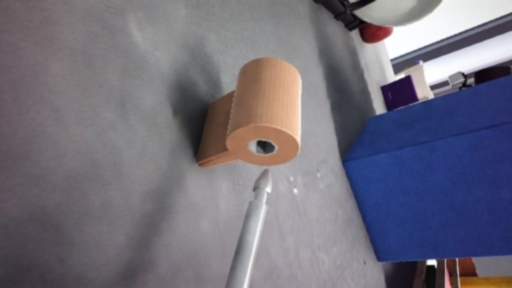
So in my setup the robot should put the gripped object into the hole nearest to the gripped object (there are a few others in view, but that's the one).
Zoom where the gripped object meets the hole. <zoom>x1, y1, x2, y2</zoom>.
<zoom>180, 120, 330, 270</zoom>
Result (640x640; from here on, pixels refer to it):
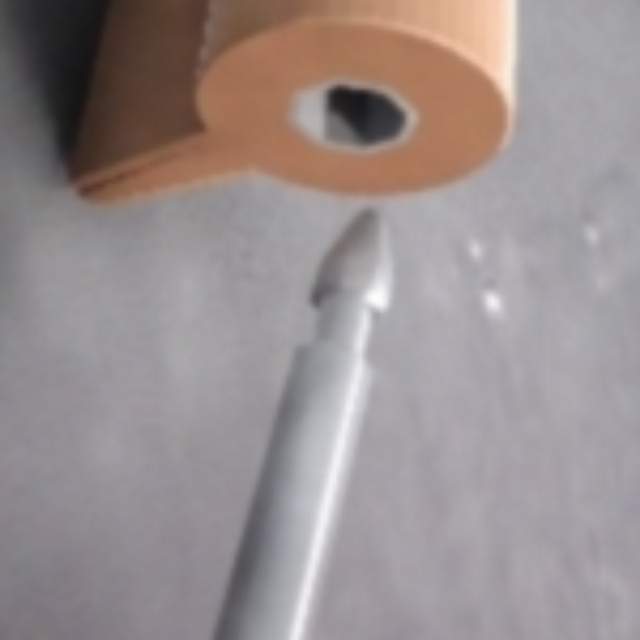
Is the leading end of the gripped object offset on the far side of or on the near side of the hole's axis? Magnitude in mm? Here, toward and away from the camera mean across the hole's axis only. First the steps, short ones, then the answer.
Leading end at (370, 216), hole at (352, 117)
Gap along the axis ≈ 10.0 mm
Pushed straight in, it lands at (378, 129)
Its miss has a component of 9.3 px to the far side
Scale that way ≈ 5.37 px/mm
Offset = 9.3 / 5.37 = 1.7 mm
Answer: 1.7 mm to the far side
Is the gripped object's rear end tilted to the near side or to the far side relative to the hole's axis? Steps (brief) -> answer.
If it were straight, the gripped object would be seen about 61° from end-on
It's seen about 51° from end-on
Its rear end leans 61 - 51 = 10° to the near side, so its leading end points to the far side
Answer: near side
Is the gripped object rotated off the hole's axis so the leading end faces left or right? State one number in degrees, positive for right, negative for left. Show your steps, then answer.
Leading end at (370, 216)
30 mm back along its center line: (298, 496)
If it were straight, that would be at (343, 528)
The difference has a component of 48.3 px left
At about 12.11 px/mm, that's 48.3 / 12.11 = 4.0 mm
Its rear end leans asin(4.0 / 30) = 8° that way, so its leading end points right
Answer: +8
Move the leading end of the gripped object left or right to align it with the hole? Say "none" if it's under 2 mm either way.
left
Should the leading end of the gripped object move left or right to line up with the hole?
left
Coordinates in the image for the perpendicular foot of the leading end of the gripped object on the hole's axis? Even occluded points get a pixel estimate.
(343, 204)
